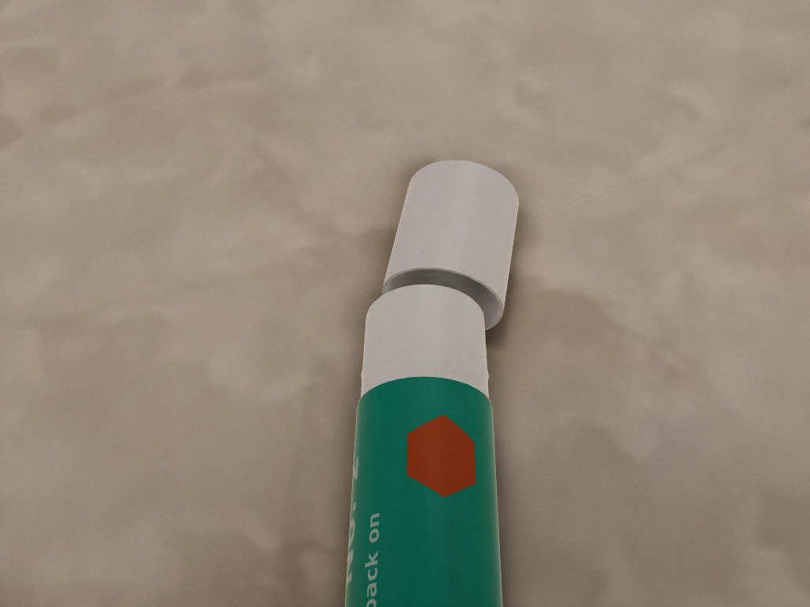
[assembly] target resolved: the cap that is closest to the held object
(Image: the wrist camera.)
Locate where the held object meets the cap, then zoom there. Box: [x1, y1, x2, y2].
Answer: [110, 117, 600, 607]
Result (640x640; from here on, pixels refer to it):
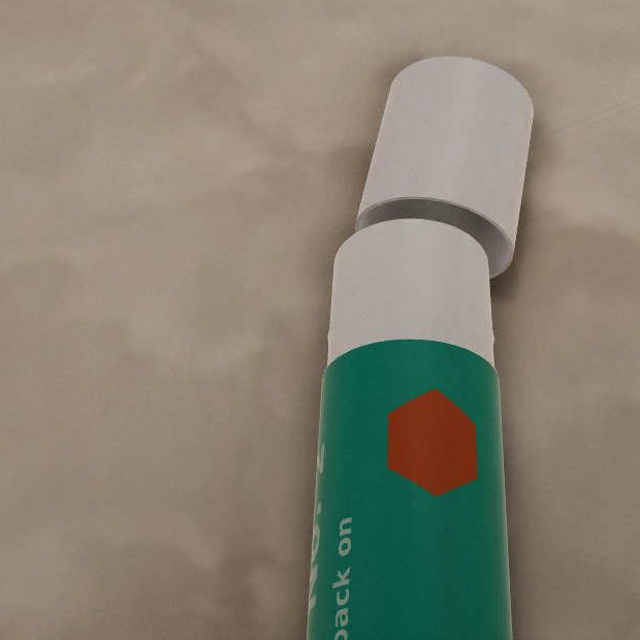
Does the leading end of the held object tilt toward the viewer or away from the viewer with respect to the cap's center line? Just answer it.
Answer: Away
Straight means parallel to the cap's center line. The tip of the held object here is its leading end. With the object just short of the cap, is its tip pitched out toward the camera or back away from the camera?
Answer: Back away from the camera
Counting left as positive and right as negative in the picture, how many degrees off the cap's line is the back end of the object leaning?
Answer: -9°
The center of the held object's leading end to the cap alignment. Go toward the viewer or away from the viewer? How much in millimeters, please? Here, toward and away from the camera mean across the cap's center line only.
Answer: Away, 2.9 mm
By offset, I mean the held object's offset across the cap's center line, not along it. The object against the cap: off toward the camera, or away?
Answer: toward the camera
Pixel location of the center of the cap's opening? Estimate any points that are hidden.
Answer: [433, 243]
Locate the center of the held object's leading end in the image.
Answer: [411, 264]
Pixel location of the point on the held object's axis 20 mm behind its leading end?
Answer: [410, 419]
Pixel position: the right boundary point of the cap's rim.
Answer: [508, 258]
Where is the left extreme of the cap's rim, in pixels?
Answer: [358, 227]
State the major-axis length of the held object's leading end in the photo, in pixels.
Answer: 154 px
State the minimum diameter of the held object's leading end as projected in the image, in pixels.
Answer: 89 px
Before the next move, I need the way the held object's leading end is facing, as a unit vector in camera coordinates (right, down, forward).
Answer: [0.02, -0.80, 0.60]
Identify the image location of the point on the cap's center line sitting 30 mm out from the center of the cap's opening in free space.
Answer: [386, 479]
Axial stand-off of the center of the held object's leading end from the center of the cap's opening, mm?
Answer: 5.2 mm
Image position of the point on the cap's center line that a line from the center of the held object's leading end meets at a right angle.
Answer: [425, 279]
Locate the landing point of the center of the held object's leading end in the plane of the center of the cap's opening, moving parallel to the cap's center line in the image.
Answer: [418, 227]
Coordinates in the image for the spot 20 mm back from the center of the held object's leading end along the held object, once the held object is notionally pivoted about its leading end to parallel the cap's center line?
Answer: [377, 423]
